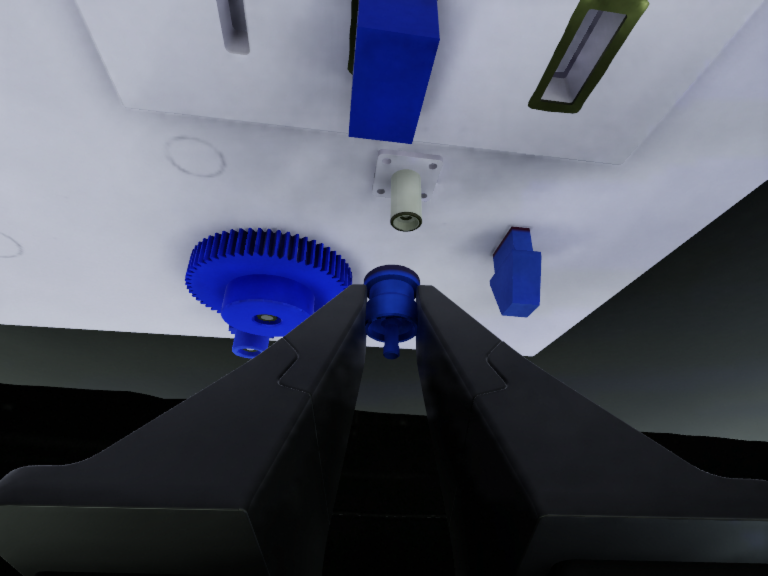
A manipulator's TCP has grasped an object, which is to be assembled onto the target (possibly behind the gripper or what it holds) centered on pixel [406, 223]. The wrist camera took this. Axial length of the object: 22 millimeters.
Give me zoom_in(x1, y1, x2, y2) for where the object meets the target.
zoom_in(250, 200, 510, 460)
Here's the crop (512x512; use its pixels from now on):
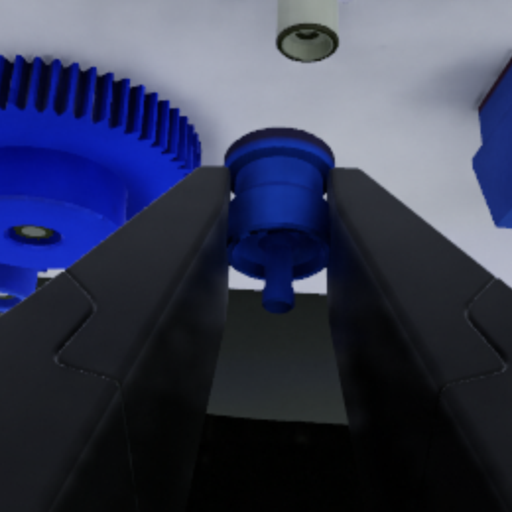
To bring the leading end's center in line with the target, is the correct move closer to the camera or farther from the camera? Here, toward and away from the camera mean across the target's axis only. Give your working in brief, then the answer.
Leading end at (279, 159), target at (307, 45)
Gap along the axis ≈ 14.4 mm
Pushed straight on, it lands at (279, 68)
Its miss has a component of 23.1 px farther from the camera
Scale that way ≈ 4.23 px/mm
Offset = 23.1 / 4.23 = 5.5 mm
Answer: Closer
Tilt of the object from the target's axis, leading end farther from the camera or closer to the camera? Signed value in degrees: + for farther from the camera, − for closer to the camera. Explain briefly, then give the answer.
If it were straight, the object would be seen about 61° from end-on
It's seen about 51° from end-on
Its back end leans 61 - 51 = 10° closer to the camera, so its leading end points farther from the camera
Answer: +10
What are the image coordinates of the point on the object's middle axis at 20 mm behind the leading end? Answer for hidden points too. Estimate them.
(278, 290)
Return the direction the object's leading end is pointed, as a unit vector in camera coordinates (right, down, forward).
[0.02, -0.79, 0.61]
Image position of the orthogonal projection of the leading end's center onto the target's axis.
(308, 138)
